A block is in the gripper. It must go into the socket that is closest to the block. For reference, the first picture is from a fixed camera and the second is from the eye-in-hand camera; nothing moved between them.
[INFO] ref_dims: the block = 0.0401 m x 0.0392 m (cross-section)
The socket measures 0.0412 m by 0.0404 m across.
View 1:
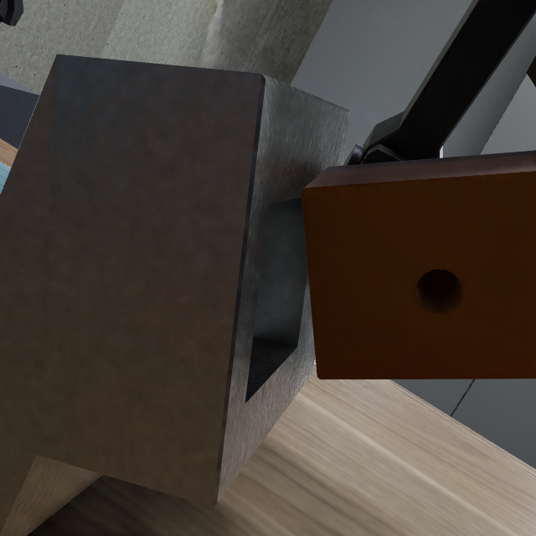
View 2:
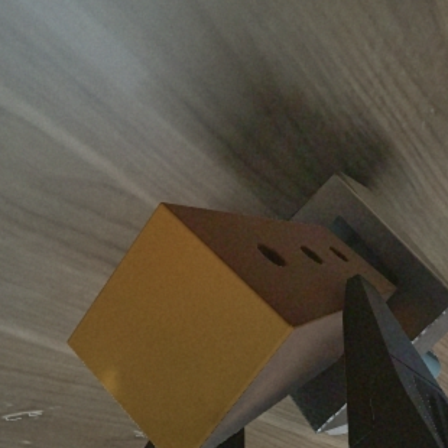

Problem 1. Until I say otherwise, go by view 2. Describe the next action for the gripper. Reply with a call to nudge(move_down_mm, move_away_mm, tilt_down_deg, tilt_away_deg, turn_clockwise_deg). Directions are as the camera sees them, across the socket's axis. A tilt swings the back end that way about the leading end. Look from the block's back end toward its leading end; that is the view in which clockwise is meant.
nudge(-6.3, 3.7, -10, 8, 5)
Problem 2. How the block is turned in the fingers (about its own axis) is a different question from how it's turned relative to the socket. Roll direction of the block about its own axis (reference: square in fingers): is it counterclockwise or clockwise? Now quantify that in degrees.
Counterclockwise, 25 degrees
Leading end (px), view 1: [321, 263]
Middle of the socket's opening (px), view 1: [285, 287]
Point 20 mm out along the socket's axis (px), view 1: [373, 304]
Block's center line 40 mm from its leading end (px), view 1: [509, 254]
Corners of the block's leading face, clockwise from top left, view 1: [300, 188], [325, 166], [336, 316], [316, 380]
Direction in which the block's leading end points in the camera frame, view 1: [-0.97, 0.04, 0.22]
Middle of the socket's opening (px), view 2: [334, 279]
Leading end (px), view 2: [330, 293]
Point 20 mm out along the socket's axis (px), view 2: [314, 271]
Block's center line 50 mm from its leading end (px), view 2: [279, 307]
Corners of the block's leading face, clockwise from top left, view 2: [325, 226], [397, 288], [336, 361], [269, 298]
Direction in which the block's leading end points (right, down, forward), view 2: [0.32, 0.01, 0.95]
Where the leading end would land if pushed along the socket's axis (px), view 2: [336, 295]
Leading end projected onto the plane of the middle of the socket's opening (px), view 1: [293, 258]
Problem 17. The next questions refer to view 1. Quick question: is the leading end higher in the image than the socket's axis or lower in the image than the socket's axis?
Higher
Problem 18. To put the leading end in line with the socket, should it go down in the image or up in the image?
Down
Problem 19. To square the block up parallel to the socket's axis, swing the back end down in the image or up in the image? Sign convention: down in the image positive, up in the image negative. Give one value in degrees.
13
